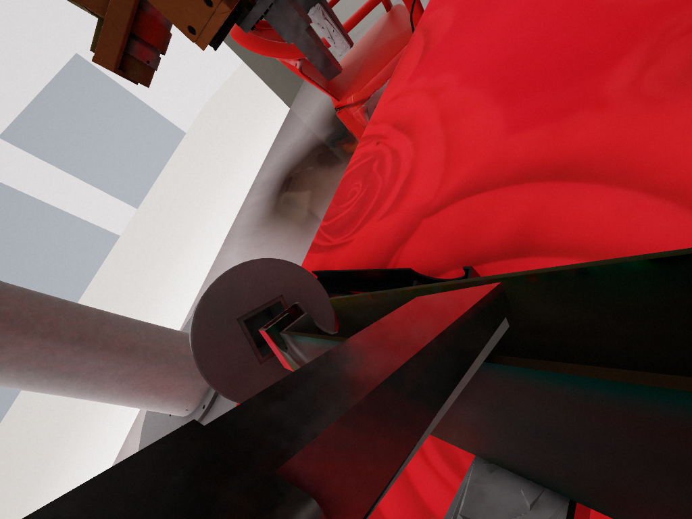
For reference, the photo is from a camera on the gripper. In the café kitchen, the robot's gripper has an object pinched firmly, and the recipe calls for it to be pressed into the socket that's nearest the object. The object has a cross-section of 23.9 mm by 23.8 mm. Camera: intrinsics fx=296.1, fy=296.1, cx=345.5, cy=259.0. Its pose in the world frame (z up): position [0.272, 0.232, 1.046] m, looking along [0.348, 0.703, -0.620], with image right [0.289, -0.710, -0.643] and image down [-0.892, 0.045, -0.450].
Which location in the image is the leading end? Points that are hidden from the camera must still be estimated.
(290, 334)
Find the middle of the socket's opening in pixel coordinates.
(271, 328)
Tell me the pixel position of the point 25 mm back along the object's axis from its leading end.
(307, 336)
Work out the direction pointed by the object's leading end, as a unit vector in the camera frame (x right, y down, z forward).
[-0.49, 0.17, 0.86]
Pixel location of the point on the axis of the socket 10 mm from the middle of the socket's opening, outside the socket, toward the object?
(276, 328)
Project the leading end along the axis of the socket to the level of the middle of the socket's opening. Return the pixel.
(275, 332)
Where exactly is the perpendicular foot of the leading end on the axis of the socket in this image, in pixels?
(286, 329)
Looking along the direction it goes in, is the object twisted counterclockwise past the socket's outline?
Yes.
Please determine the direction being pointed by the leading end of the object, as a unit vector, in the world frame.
[0.01, 0.95, -0.30]
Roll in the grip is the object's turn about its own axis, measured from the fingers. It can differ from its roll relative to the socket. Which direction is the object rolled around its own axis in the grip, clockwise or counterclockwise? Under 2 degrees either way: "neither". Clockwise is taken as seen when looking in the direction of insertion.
counterclockwise
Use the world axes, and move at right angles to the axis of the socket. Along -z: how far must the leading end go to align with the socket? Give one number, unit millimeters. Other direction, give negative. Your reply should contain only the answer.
-2.9
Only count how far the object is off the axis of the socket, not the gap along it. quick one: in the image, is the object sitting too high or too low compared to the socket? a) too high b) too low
b
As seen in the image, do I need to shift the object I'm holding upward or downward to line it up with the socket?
upward
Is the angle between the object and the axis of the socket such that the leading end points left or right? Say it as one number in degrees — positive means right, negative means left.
-0.8
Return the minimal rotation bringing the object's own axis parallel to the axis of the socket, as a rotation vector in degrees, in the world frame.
[-1, 0, 0]
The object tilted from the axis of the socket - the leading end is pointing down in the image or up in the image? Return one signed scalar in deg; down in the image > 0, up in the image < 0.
-0.6
